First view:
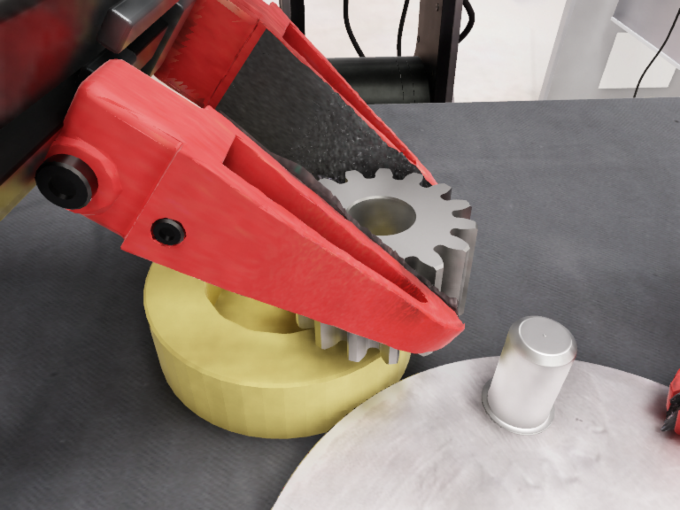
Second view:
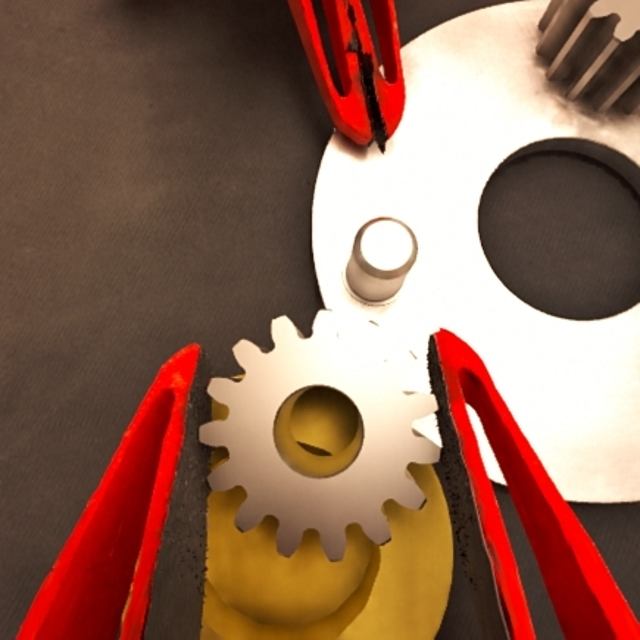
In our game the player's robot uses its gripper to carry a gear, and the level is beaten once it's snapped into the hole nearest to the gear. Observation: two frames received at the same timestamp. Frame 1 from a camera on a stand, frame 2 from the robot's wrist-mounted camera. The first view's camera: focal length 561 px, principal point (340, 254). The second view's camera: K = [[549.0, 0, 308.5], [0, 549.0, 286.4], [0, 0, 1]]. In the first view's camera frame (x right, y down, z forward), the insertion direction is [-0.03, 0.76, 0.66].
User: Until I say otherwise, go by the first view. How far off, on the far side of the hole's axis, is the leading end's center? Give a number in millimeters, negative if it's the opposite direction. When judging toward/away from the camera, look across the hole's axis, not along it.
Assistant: -13.0
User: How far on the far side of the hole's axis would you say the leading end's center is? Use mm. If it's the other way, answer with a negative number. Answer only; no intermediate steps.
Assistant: -13.0
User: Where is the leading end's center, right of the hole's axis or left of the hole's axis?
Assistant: Right
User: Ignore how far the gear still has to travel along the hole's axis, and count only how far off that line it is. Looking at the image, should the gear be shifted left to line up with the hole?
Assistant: Yes
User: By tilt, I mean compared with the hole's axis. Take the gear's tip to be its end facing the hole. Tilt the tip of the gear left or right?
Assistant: Left
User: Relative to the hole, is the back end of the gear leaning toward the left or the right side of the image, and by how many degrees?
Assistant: Toward the left side, 2.2 degrees
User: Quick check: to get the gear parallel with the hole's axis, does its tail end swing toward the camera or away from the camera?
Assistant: Toward
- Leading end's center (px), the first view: (377, 300)
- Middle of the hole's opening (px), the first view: (284, 273)
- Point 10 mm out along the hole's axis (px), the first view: (283, 244)
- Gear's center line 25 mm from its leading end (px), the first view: (380, 217)
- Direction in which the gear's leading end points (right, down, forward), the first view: [0.01, 0.79, 0.62]
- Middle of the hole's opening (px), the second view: (279, 543)
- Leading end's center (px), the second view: (324, 420)
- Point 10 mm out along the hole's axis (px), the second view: (276, 556)
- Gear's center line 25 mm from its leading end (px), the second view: (318, 430)
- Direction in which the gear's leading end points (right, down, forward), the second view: [0.07, 0.17, 0.98]
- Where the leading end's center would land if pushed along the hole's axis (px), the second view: (324, 419)
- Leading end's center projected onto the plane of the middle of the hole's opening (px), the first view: (376, 309)
